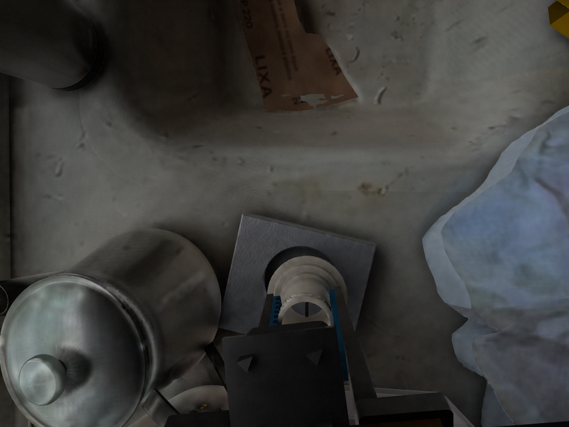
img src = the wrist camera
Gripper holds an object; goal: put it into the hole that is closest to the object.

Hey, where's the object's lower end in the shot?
(307, 295)

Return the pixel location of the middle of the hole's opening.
(300, 284)

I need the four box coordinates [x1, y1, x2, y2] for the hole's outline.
[262, 246, 340, 322]

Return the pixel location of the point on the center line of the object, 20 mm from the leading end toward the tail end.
(306, 304)

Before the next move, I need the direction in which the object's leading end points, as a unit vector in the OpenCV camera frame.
[0.08, -0.04, 1.00]

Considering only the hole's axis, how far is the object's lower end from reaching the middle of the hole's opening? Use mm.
Unclear from nearly end-on: roughly 14 to 40 mm. A side view would settle it.

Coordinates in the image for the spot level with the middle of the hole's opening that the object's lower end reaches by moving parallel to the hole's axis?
(307, 286)

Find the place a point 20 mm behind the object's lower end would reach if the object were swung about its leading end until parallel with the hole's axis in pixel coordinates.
(306, 305)

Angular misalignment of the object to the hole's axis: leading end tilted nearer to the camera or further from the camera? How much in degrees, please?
0.9° further

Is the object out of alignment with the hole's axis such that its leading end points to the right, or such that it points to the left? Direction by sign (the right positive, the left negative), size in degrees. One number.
-0.3
